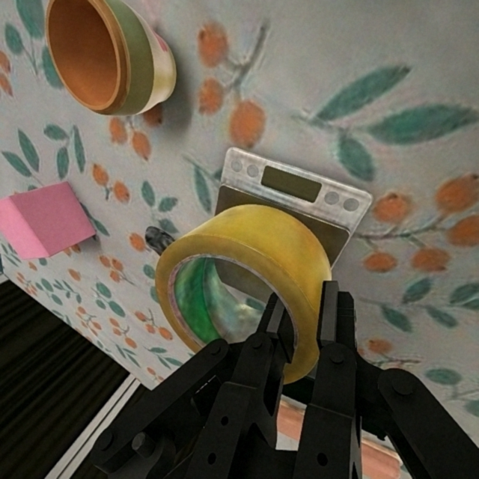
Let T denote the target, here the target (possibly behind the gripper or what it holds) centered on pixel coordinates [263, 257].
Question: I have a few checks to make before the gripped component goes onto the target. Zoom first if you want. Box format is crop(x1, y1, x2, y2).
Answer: crop(130, 120, 380, 370)
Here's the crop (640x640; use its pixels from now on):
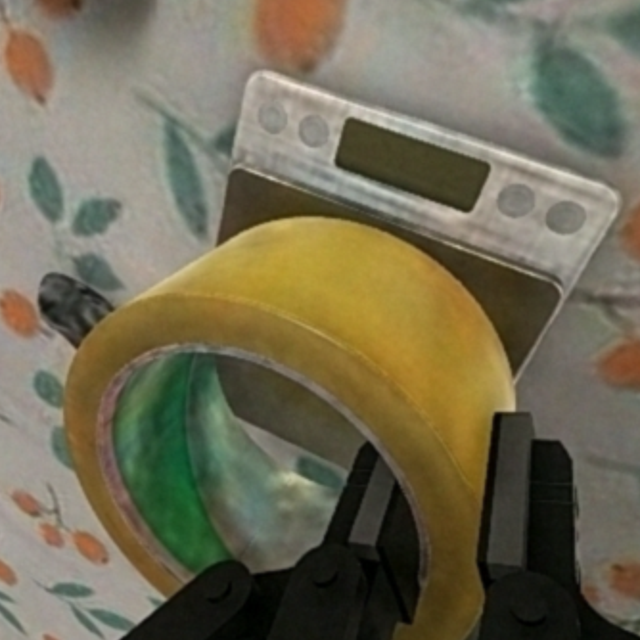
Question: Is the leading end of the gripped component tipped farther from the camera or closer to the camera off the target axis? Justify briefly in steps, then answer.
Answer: If it were straight, the gripped component would be seen about 41° from end-on
It's seen about 39° from end-on
Its back end leans 41 - 39 = 2° closer to the camera, so its leading end points farther from the camera
So: farther
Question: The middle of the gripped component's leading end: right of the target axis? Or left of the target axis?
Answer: right
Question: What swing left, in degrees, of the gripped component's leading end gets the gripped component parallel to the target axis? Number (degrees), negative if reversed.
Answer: 4
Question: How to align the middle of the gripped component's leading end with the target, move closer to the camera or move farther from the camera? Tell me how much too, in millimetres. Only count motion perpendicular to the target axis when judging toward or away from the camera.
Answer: 3.0 mm farther
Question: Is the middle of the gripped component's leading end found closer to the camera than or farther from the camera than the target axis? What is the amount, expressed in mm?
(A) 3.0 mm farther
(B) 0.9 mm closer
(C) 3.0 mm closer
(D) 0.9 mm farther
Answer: C
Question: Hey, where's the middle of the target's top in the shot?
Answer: (341, 352)
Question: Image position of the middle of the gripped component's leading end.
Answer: (328, 385)
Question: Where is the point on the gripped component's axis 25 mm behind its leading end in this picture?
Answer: (293, 435)
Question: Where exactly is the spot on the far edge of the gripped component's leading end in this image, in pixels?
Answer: (271, 487)
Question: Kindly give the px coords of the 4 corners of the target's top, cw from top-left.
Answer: (228, 159), (573, 286), (435, 513), (188, 396)
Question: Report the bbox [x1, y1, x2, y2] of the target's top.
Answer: [188, 159, 573, 513]
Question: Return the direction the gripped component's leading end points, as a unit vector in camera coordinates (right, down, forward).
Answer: [0.42, -0.40, 0.81]
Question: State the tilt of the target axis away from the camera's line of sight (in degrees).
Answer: 37
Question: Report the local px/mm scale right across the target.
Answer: 3.1
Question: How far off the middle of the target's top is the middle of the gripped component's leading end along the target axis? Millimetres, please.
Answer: 20.8 mm
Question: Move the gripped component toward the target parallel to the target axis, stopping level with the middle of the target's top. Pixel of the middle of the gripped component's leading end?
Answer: (348, 348)
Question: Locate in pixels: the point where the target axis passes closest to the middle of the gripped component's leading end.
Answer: (321, 390)
